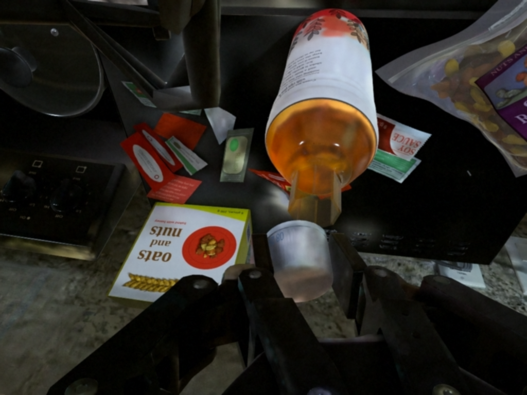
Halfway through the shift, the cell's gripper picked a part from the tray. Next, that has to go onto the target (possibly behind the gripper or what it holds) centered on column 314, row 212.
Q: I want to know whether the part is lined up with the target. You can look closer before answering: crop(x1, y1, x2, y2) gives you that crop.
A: crop(210, 140, 380, 310)
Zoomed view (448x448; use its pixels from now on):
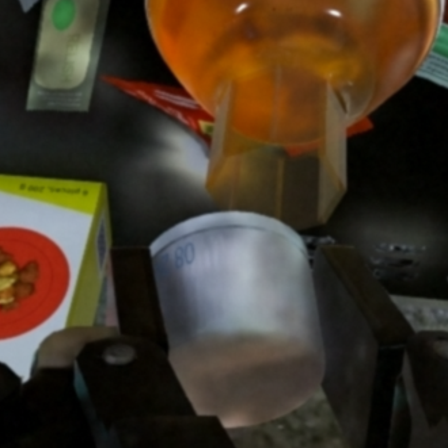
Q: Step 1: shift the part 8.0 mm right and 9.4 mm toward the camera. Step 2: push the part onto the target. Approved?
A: Not yet. Tilt the part's tail end 9.5° left, pivoting on its leading end. Then make that move, and push it straight on.
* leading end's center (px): [224, 269]
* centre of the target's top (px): [274, 189]
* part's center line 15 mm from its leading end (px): [232, 336]
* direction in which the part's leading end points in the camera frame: [-0.03, -0.68, 0.74]
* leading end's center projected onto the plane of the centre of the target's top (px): [229, 220]
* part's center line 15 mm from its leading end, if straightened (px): [217, 336]
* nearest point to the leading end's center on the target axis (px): [271, 239]
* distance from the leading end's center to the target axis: 12.3 mm
